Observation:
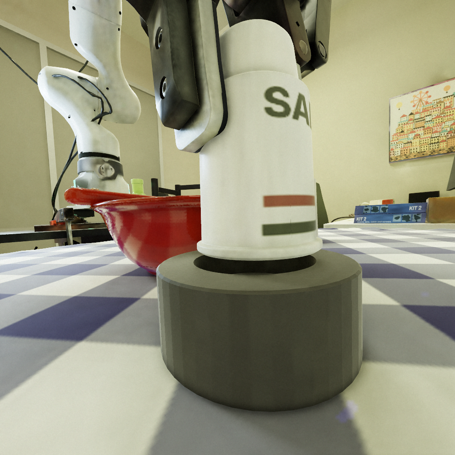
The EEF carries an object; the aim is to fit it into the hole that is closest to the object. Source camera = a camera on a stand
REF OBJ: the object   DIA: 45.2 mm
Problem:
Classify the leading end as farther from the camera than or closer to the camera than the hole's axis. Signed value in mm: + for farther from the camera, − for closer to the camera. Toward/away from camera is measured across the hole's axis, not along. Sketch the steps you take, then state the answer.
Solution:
Leading end at (257, 247), hole at (252, 257)
Gap along the axis ≈ 4.2 mm
Pushed straight in, it lands at (257, 258)
Its miss has a component of 1.1 px closer to the camera
Scale that way ≈ 0.54 px/mm
Offset = 1.1 / 0.54 = 2.0 mm
Answer: -2.0
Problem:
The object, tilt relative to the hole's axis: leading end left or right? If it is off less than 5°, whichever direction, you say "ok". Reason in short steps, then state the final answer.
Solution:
Leading end at (257, 247)
50 mm back along its center line: (252, 111)
If it were straight, that would be at (252, 112)
The difference has a component of 0.0 px right
At about 2.77 px/mm, that's 0.0 / 2.77 = 0.0 mm
Its top leans asin(0.0 / 50) = 0° that way
Answer: ok
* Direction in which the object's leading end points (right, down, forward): [0.04, 1.00, 0.07]
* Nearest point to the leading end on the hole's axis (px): (252, 247)
